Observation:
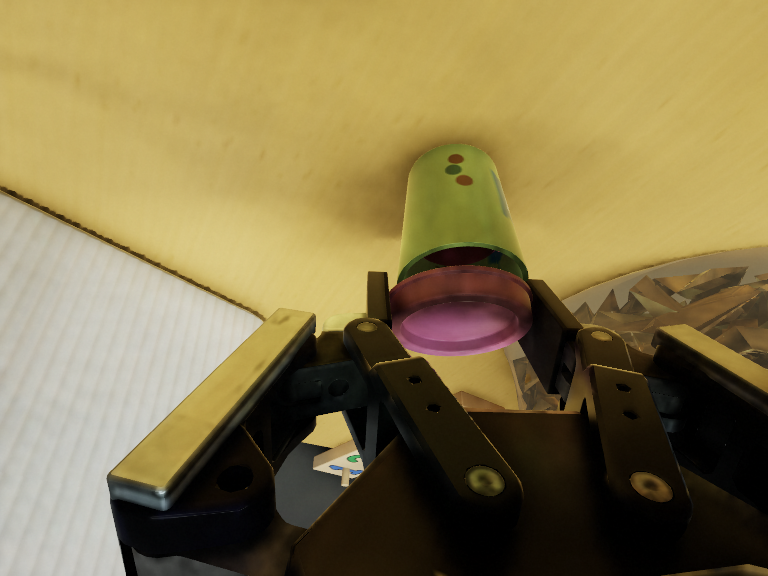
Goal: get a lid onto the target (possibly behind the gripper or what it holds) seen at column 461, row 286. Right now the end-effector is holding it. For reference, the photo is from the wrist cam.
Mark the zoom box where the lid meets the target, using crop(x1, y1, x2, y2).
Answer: crop(290, 120, 540, 370)
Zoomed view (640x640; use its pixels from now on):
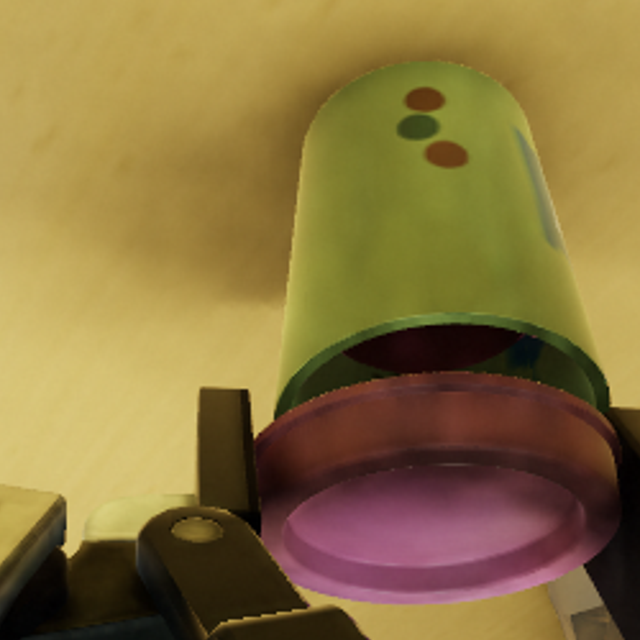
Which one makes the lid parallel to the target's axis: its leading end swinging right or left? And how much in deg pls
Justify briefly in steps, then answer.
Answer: Leading end at (426, 472)
10 mm back along its center line: (432, 541)
If it were straight, that would be at (431, 537)
The difference has a component of 0.1 px right
At about 7.99 px/mm, that's 0.1 / 7.99 = 0.0 mm
Its tail end leans asin(0.0 / 10) = 0° that way
Answer: 0 degrees
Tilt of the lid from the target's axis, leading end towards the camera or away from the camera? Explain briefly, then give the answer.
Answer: If it were straight, the lid would be seen about 55° from end-on
It's seen about 62° from end-on
Its tail end leans 62 - 55 = 7° away from the camera, so its leading end points towards the camera
Answer: towards
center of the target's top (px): (439, 425)
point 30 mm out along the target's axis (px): (457, 625)
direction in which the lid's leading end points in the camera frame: [0.00, -0.87, 0.50]
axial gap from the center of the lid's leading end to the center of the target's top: 7.6 mm
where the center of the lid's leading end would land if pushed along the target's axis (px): (422, 425)
